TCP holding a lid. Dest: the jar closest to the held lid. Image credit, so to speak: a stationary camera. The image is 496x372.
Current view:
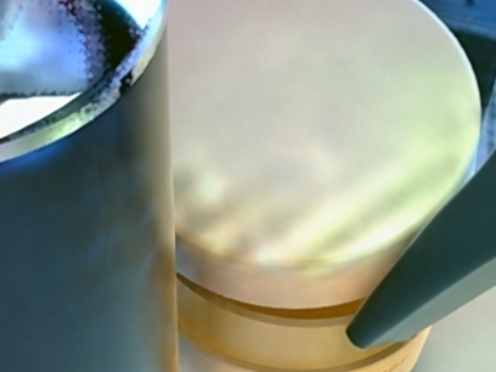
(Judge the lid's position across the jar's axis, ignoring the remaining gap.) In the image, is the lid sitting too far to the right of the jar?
No

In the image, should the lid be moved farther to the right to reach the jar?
Yes

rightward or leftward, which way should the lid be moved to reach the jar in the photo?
rightward

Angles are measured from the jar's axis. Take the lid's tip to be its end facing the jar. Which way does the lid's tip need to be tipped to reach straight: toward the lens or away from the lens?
Toward the lens, by 9°.

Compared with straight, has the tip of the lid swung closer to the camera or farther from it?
farther

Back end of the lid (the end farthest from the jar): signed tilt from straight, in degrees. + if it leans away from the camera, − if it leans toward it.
-9°

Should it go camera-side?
Yes.

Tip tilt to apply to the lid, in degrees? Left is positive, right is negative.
+6°
